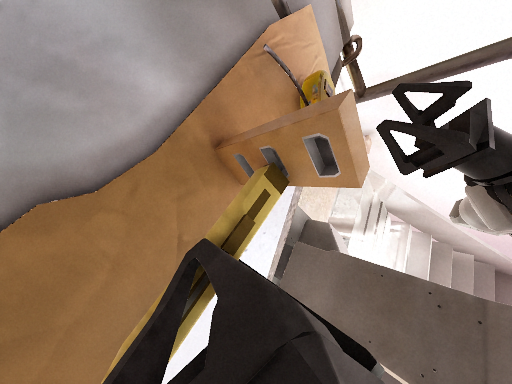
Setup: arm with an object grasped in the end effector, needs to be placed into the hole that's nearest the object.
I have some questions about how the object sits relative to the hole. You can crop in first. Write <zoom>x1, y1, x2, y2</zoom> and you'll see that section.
<zoom>170, 100, 350, 280</zoom>
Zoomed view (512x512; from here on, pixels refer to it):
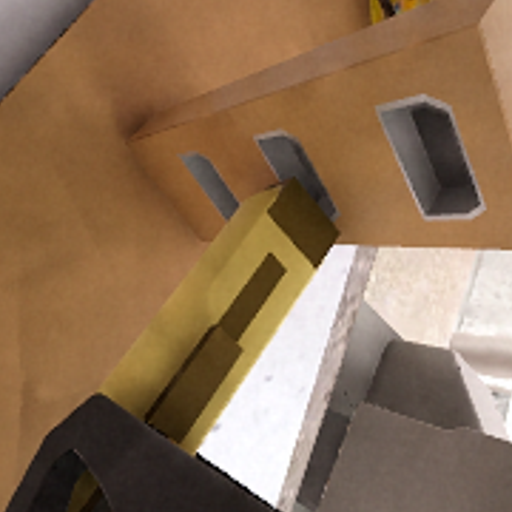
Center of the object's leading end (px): (304, 209)
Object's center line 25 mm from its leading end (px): (258, 272)
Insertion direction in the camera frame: [0.56, -0.71, 0.42]
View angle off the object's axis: 55°
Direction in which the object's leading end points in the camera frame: [0.54, -0.72, 0.43]
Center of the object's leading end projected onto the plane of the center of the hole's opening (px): (306, 207)
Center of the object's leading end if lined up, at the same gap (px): (296, 182)
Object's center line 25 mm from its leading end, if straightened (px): (257, 271)
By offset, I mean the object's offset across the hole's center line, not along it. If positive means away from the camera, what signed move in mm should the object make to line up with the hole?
-8 mm
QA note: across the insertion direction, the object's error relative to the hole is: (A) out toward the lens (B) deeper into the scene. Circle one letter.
B
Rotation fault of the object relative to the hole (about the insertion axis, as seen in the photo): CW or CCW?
CCW
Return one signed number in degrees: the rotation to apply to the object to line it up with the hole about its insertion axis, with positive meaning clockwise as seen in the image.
11
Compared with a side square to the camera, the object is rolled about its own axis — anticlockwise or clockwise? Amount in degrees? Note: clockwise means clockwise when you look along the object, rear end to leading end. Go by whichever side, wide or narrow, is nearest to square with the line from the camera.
24° clockwise
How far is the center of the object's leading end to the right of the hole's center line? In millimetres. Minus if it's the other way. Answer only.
+6
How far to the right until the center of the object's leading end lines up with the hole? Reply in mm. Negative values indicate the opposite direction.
-6
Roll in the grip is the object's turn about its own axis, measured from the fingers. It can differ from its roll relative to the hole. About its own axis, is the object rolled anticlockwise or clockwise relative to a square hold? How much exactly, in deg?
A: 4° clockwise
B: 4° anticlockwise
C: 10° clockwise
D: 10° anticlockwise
D
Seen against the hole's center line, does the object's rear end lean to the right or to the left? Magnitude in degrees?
1° right
